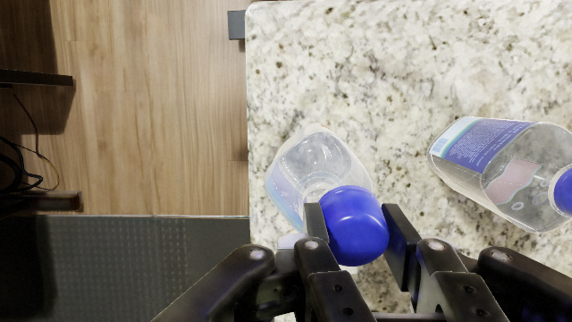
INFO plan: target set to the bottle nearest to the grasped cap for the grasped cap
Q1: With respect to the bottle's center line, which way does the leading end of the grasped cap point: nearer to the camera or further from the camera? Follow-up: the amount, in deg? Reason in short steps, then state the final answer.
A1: If it were straight, the grasped cap would be seen about 18° from end-on
It's seen about 38° from end-on
Its back end leans 38 - 18 = 20° further from the camera, so its leading end points nearer to the camera
So: 20° nearer
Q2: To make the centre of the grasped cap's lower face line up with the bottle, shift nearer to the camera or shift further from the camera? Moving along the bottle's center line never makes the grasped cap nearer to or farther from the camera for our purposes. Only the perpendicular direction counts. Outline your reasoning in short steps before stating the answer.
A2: Leading end at [347, 211], bottle at [321, 208]
Gap along the axis ≈ 22.0 mm
Pushed straight on, it lands at [342, 199]
Its miss has a component of 3.2 px nearer to the camera
Scale that way ≈ 1.82 px/mm
Offset = 3.2 / 1.82 = 1.8 mm
So: further
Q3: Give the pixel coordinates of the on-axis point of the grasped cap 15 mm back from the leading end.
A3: [352, 232]
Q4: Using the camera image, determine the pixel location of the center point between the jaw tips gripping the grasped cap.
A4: [348, 221]
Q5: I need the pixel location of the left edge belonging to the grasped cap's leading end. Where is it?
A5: [315, 219]
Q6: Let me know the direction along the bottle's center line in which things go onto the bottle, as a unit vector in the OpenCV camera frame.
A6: [0.05, -0.16, 0.99]
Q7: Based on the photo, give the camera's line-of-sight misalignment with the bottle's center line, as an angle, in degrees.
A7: 17
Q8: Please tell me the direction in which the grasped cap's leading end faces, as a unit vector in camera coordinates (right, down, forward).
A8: [-0.01, -0.48, 0.87]
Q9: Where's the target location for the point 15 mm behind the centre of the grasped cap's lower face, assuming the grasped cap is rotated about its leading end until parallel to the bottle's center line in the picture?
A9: [351, 222]
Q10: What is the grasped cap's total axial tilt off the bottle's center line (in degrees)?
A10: 20
